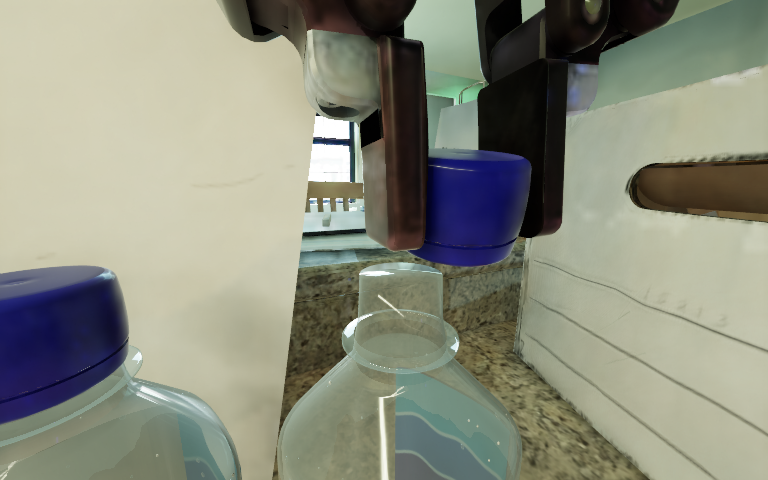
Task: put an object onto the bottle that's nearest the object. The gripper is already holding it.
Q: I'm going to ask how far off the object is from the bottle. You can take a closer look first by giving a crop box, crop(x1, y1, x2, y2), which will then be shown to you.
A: crop(260, 40, 630, 410)
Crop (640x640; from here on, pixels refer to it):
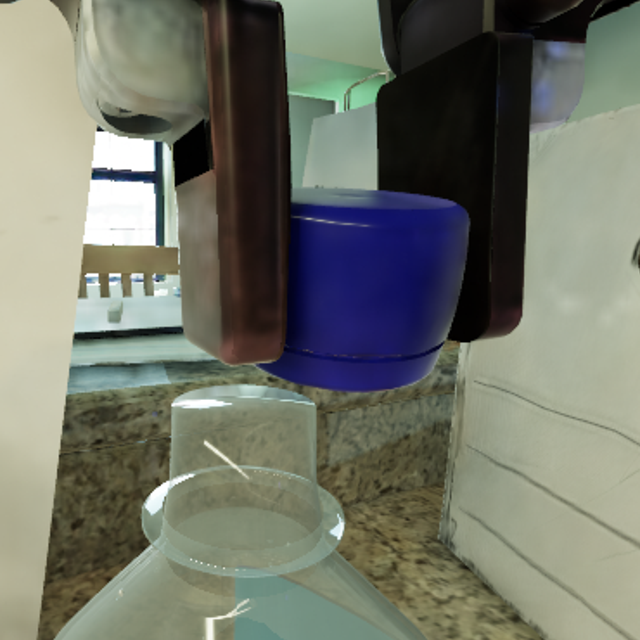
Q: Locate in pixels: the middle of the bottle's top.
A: (243, 402)
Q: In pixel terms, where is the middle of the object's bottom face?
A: (331, 349)
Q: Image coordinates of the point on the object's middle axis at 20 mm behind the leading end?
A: (349, 210)
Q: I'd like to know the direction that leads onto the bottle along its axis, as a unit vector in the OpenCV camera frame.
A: [0.00, 0.98, 0.19]
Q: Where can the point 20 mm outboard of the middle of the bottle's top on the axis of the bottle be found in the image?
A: (245, 276)
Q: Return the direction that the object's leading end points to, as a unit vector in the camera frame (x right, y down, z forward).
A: [-0.03, 0.92, 0.38]
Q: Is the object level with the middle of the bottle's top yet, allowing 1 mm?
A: No
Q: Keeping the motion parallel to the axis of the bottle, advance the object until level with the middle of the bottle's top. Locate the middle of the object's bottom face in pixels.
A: (328, 411)
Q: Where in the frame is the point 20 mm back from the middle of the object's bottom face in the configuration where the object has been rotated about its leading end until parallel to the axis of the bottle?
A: (337, 209)
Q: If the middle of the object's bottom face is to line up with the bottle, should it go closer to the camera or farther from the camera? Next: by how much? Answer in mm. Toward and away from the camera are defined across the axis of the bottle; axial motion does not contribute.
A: Farther, 2.4 mm
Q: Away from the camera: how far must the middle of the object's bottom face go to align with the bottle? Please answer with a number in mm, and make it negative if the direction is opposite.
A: 2.4
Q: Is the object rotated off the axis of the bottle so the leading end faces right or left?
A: Left
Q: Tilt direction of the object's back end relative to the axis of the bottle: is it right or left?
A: Right
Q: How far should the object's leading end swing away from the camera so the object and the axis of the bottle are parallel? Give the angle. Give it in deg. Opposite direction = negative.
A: -11
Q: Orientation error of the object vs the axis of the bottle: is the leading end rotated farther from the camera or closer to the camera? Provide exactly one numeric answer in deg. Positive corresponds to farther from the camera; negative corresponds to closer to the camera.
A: 11
